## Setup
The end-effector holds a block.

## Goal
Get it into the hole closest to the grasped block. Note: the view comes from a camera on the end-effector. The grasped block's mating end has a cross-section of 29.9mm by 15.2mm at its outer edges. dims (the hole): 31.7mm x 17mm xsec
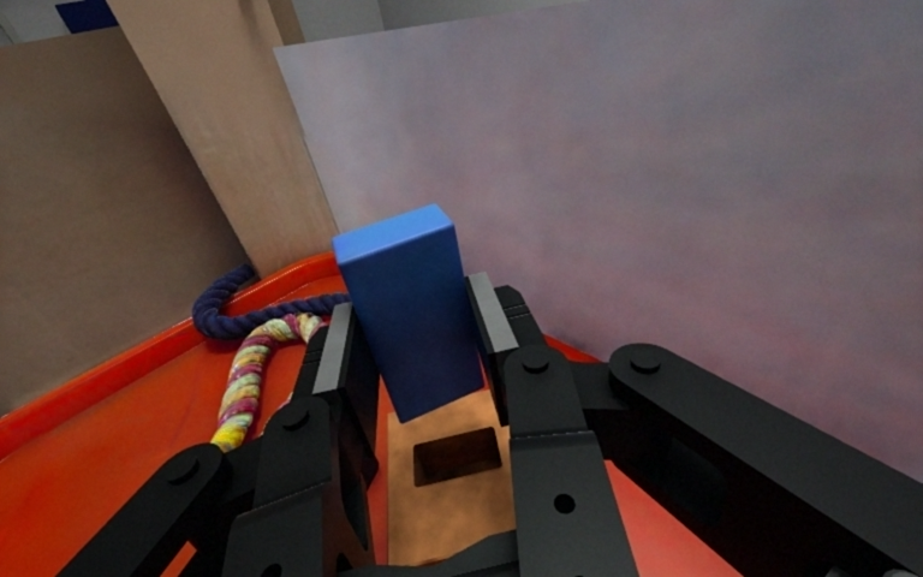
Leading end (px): (437, 390)
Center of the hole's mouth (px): (455, 455)
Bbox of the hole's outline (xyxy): [412, 426, 503, 488]
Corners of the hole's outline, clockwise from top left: (412, 445), (493, 426), (503, 466), (414, 488)
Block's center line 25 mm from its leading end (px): (420, 335)
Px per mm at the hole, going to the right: 2.8
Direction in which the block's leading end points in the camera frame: [0.17, 0.80, 0.57]
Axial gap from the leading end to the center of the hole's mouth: 29.2 mm
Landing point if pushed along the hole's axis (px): (453, 442)
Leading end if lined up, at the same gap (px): (439, 404)

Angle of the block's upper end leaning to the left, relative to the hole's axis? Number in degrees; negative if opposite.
0

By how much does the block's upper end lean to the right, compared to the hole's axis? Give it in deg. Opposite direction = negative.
0

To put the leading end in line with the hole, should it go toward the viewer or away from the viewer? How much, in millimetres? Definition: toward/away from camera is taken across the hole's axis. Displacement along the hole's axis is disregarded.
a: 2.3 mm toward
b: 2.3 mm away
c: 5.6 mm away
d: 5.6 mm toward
d

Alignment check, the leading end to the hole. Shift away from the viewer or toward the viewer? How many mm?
5.6 mm toward

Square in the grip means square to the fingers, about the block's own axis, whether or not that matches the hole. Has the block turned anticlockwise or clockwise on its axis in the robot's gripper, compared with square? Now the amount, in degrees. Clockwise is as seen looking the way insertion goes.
13° anticlockwise

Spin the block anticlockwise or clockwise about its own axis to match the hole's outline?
Clockwise

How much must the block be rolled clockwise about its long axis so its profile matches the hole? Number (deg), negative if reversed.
+14
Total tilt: 0°
